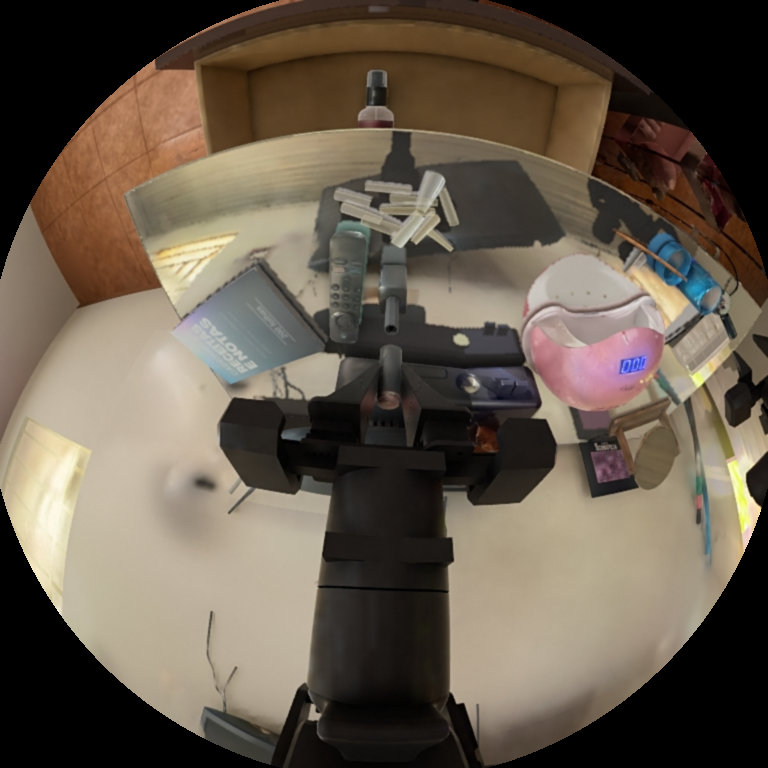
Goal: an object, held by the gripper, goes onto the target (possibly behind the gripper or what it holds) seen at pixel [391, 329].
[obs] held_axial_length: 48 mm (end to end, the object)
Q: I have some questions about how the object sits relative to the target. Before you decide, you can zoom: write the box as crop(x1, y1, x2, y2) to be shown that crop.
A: crop(350, 310, 460, 420)
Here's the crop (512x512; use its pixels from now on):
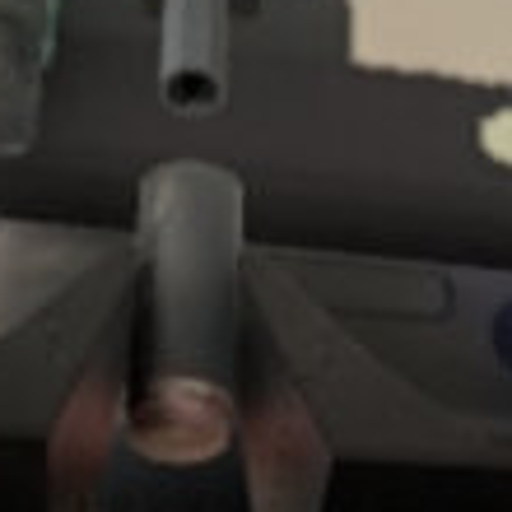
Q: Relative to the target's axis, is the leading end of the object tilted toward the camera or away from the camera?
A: toward
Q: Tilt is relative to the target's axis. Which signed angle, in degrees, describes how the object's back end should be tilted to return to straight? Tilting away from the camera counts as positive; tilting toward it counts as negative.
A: -7°
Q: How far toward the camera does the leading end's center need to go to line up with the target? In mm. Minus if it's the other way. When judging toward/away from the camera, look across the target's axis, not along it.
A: 1.7
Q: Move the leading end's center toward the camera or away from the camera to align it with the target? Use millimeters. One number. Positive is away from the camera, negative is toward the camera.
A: -1.7
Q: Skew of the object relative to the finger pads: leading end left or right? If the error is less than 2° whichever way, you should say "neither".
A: neither
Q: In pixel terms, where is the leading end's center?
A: (191, 190)
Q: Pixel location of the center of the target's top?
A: (192, 91)
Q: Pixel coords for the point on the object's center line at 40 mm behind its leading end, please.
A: (179, 401)
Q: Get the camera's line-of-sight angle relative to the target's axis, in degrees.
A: 43°
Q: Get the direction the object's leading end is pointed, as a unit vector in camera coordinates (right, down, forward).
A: [0.06, -0.87, 0.49]
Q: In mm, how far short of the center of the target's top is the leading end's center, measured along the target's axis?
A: 23.1 mm
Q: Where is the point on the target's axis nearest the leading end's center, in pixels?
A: (188, 183)
